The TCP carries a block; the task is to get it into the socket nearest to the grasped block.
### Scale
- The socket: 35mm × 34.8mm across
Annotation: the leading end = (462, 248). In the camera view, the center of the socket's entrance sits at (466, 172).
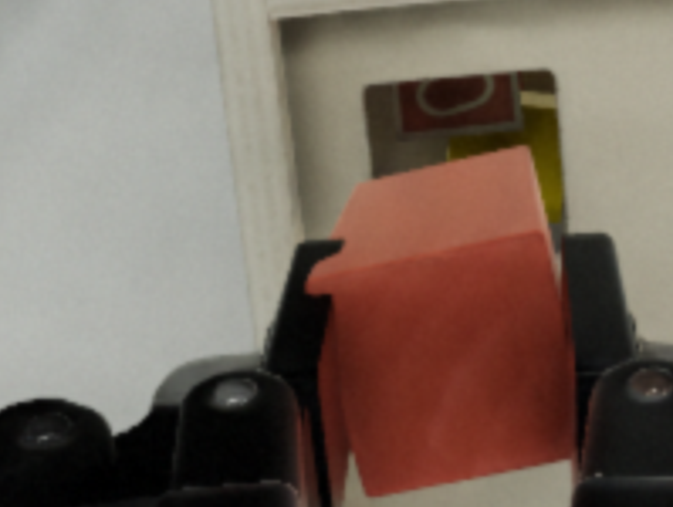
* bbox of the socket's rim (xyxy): [360, 67, 570, 274]
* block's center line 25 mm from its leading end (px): (457, 290)
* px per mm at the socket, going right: 5.6
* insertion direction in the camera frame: [0.08, -0.27, 0.96]
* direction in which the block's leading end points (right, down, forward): [0.10, -0.27, 0.96]
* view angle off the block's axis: 14 degrees
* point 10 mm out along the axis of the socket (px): (467, 183)

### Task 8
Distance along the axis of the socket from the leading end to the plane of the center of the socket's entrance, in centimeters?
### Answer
Hard to tell from nearly end-on: roughly 0.8 to 3.3 cm. A look from the side would help.
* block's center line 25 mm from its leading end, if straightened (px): (462, 290)
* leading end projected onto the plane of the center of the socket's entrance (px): (462, 213)

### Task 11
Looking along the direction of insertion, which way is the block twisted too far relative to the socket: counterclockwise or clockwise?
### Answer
counterclockwise

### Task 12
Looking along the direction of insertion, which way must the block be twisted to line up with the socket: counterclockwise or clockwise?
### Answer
clockwise

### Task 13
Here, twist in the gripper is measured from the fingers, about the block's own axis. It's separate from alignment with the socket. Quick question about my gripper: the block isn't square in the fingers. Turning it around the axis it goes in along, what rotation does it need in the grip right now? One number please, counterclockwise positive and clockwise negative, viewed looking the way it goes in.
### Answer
-11°

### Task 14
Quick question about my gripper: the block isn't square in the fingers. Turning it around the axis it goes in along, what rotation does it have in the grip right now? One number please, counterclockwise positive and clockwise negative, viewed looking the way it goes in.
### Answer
11°

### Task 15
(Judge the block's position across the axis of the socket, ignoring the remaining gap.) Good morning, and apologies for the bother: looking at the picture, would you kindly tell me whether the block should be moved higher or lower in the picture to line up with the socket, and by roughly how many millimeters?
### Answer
Higher, by 8 mm
